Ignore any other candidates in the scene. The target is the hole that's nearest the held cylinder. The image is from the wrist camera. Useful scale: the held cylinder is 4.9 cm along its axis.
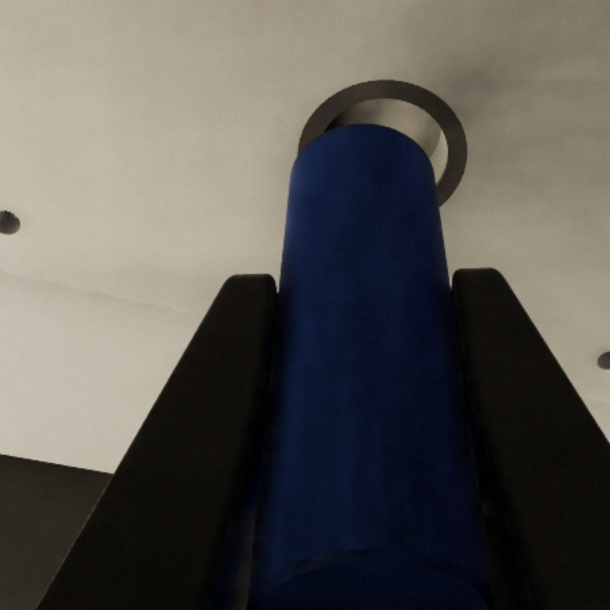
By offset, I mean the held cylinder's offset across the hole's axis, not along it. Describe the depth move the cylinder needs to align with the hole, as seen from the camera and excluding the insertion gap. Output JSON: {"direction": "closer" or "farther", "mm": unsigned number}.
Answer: {"direction": "farther", "mm": 4.7}

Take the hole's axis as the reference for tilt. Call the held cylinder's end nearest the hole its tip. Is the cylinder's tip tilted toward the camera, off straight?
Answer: Yes.

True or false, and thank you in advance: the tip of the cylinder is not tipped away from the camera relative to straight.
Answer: True

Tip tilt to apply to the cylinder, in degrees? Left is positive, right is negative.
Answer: +2°

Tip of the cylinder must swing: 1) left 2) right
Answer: 1

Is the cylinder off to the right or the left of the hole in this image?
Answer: The left

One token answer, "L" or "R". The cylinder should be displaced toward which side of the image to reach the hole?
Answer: R
